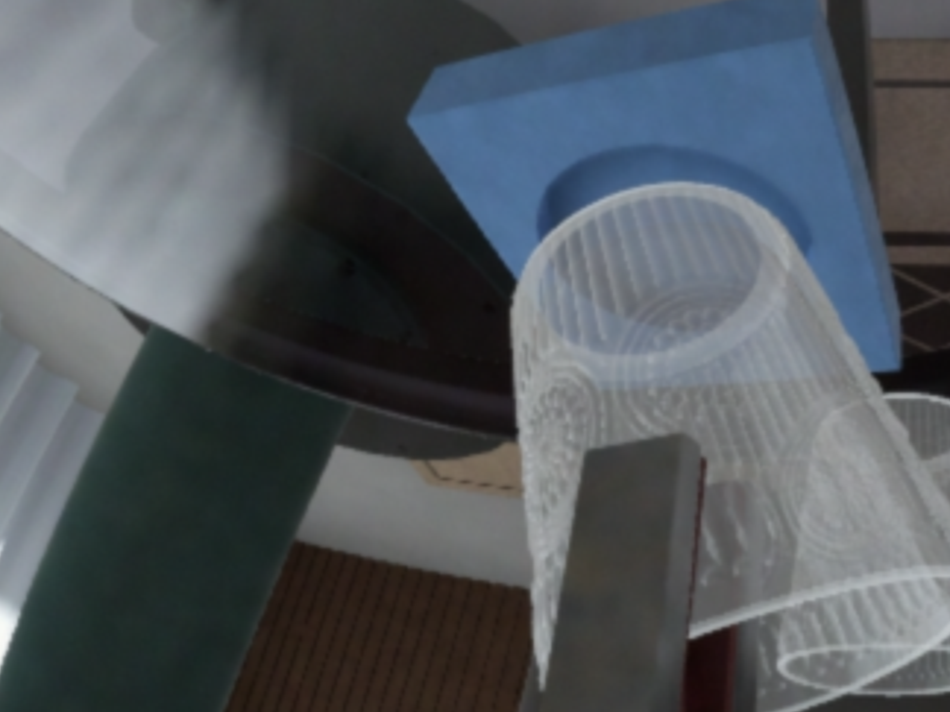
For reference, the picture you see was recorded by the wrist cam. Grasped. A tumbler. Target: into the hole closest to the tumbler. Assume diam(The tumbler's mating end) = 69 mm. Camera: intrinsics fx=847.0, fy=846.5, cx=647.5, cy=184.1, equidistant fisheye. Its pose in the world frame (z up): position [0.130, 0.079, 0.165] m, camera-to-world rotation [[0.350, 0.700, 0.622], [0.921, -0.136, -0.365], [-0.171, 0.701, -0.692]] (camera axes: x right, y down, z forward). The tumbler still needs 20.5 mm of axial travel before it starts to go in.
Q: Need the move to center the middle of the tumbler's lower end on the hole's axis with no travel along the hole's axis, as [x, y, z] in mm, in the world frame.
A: [11.2, -2.1, 0.0]
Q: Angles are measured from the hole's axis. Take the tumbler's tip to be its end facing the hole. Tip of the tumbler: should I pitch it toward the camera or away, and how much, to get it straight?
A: Toward, 7.8°
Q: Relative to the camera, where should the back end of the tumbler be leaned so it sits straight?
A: Away from the camera
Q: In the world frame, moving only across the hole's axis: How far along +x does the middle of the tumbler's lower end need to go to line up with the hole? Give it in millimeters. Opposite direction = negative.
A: 11.2
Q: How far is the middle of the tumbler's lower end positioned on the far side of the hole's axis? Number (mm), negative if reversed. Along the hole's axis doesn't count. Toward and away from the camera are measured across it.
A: -10.9
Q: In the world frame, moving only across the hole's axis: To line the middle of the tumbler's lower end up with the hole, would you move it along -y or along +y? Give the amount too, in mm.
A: -y, 2.1 mm
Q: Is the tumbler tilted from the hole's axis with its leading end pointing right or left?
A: Left
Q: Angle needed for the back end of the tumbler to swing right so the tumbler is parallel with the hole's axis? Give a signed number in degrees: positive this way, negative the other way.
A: -21.6
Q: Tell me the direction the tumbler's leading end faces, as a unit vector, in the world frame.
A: [-0.06, -0.39, -0.92]
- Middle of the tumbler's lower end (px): (652, 282)
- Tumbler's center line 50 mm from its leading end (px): (707, 459)
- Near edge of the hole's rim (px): (694, 148)
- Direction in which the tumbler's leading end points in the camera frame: [-0.22, -0.63, 0.74]
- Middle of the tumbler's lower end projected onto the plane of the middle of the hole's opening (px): (665, 219)
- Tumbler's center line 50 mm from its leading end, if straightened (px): (610, 471)
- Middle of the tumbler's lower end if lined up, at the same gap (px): (660, 311)
